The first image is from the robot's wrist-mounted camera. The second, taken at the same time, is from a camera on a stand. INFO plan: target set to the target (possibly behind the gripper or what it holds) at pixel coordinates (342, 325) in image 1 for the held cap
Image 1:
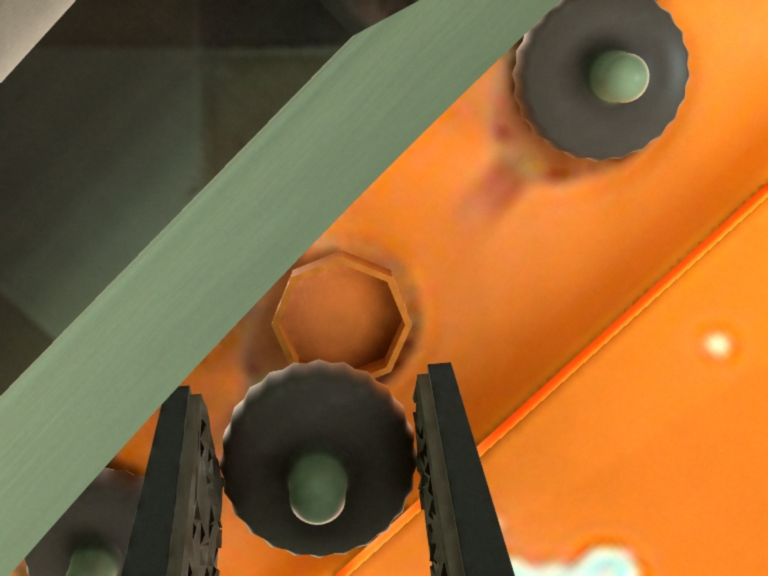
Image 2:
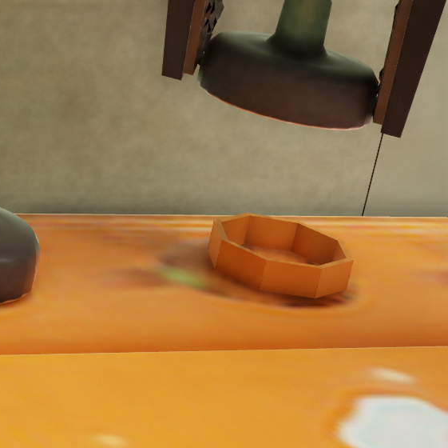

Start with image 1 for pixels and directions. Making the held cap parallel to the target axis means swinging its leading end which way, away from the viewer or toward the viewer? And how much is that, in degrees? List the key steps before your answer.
If it were straight, the held cap would be seen about 25° from end-on
It's seen about 21° from end-on
Its tail end leans 25 - 21 = 4° toward the viewer, so its leading end points away from the viewer
Answer: Toward, 4°
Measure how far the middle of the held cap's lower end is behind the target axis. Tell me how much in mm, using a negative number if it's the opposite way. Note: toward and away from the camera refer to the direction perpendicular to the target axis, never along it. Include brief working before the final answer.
Image 1: leading end at (319, 450), target at (342, 325)
Image 2: leading end at (282, 103), target at (283, 240)
Let g be the gap along the axis, d the offset away from image 1's camera, and s the offset to the right in image 1
s ≈ -3.8 mm
In image 1 it looks 23.4 mm out along the axis: 0.3 g + 0.95 d + 0.03 s = 23.4
In image 2 it looks 26.5 mm out along the axis: 0.95 g - 0.31 d - 0.06 s = 26.5
Solving: g = 32.4 mm, d = 14.5 mm
Answer: 14.5
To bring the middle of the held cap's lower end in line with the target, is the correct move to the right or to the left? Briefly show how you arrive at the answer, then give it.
Leading end at (319, 450), target at (342, 325)
Gap along the axis ≈ 32.4 mm
Pushed straight on, it lands at (322, 387)
Its miss has a component of 17.3 px to the left
Scale that way ≈ 4.55 px/mm
Offset = 17.3 / 4.55 = 3.8 mm
Answer: Right
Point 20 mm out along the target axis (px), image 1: (342, 355)
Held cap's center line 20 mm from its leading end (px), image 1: (317, 493)
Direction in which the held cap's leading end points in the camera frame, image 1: [-0.05, -0.19, 0.98]
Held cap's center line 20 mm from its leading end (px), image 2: (307, 7)
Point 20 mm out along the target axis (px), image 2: (304, 150)
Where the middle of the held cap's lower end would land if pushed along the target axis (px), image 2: (247, 253)
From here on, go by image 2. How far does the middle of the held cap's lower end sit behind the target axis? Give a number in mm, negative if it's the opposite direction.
-13.6
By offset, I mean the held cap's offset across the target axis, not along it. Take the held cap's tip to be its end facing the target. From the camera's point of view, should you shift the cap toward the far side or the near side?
The far side
